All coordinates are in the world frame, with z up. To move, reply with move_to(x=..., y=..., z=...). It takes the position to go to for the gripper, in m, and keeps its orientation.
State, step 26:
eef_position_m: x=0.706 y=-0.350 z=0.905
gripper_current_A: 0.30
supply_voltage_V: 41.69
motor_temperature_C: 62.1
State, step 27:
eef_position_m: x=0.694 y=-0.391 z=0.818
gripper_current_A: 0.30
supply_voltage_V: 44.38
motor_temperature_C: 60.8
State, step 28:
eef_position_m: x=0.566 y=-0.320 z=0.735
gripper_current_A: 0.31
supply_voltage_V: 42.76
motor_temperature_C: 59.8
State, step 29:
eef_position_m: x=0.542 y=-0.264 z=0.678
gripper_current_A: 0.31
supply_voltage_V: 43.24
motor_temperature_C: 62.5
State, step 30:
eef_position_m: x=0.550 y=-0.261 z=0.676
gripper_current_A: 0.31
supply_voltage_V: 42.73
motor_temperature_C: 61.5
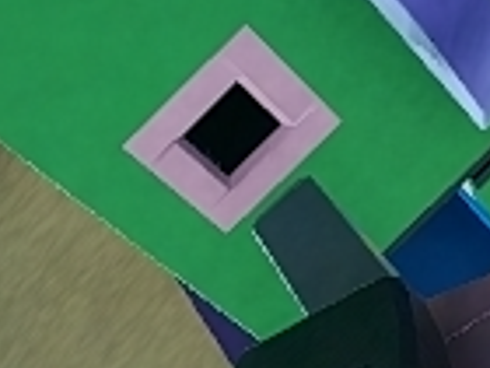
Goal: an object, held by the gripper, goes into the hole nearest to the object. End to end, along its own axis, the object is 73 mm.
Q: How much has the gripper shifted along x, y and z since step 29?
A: x=0.008 y=0.003 z=-0.002

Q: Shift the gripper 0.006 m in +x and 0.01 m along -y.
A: move_to(x=0.556, y=-0.271, z=0.676)

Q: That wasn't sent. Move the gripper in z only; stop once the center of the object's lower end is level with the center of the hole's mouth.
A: move_to(x=0.550, y=-0.261, z=0.650)
